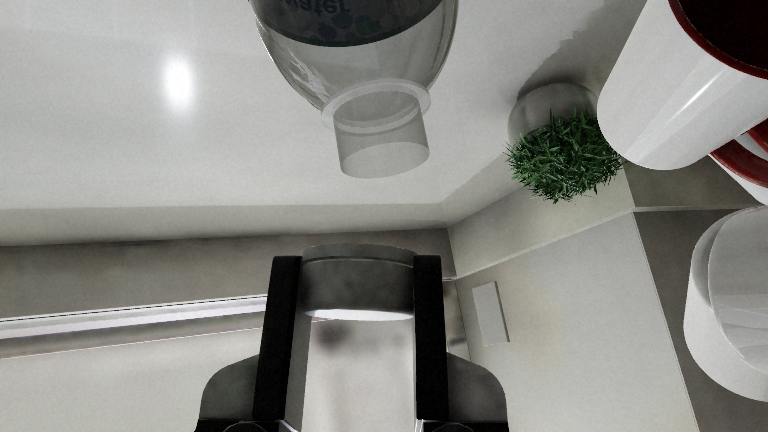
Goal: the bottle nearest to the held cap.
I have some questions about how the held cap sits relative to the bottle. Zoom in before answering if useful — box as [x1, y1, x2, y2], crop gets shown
[80, 0, 480, 400]
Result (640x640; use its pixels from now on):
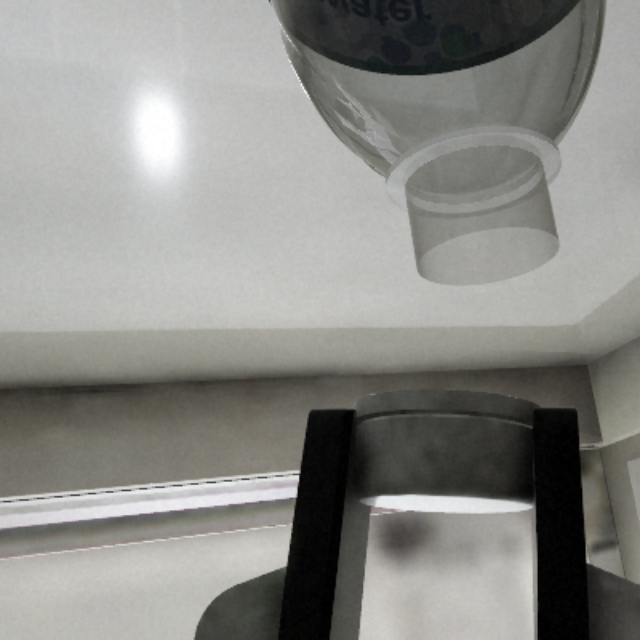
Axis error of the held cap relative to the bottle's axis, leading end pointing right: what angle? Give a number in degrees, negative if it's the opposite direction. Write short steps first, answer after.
Leading end at (449, 409)
10 mm back along its center line: (447, 473)
If it were straight, that would be at (459, 472)
The difference has a component of 12.4 px left
At about 6.43 px/mm, that's 12.4 / 6.43 = 1.9 mm
Its back end leans asin(1.9 / 10) = 11° that way, so its leading end points right
Final answer: +11
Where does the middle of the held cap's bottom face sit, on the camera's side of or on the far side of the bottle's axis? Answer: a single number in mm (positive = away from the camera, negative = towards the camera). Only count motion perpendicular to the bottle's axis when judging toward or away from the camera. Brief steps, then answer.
Leading end at (449, 409), bottle at (474, 181)
Gap along the axis ≈ 42.0 mm
Pushed straight on, it lands at (412, 173)
Its miss has a component of 18.6 px towards the camera
Scale that way ≈ 2.62 px/mm
Offset = 18.6 / 2.62 = 7.1 mm
Final answer: -7.1
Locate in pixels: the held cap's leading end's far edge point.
(455, 427)
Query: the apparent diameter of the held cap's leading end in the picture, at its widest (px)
191 px
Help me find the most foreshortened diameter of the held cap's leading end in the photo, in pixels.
38 px
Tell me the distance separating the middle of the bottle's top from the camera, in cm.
15.6 cm
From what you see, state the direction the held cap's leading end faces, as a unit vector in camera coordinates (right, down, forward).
[0.03, -0.96, 0.27]
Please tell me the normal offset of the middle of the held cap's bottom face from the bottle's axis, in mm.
12.6 mm
